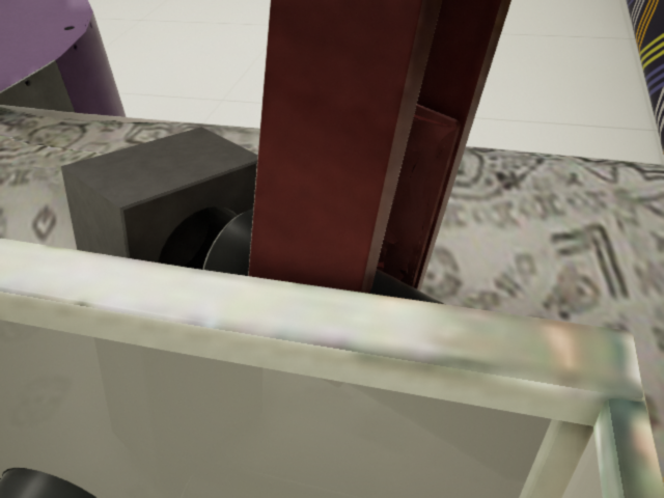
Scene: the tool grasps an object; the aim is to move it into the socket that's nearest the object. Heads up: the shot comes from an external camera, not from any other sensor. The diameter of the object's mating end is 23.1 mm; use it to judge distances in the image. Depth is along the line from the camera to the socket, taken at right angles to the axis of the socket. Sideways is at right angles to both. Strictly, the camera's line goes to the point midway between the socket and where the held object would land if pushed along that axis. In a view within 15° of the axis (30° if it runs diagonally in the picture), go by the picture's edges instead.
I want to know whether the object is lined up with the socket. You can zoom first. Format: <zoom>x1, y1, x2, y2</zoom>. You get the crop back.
<zoom>70, 110, 350, 390</zoom>
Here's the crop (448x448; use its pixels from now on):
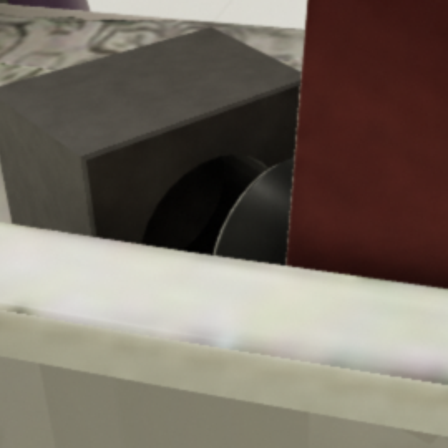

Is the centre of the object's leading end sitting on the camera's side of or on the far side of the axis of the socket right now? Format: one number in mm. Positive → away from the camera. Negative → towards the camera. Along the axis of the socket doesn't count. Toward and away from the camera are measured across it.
-3

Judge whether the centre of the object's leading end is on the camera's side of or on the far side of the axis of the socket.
Camera's side

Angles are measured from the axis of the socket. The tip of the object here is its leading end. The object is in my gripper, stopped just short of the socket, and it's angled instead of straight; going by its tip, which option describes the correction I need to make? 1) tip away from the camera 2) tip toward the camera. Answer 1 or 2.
1

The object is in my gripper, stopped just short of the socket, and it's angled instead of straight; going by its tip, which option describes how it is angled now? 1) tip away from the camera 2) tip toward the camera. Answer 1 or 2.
2
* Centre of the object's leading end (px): [260, 229]
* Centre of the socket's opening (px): [215, 234]
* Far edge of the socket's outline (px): [261, 264]
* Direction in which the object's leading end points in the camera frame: [-0.84, -0.44, 0.31]
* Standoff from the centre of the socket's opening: 9 mm
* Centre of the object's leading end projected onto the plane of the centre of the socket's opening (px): [218, 201]
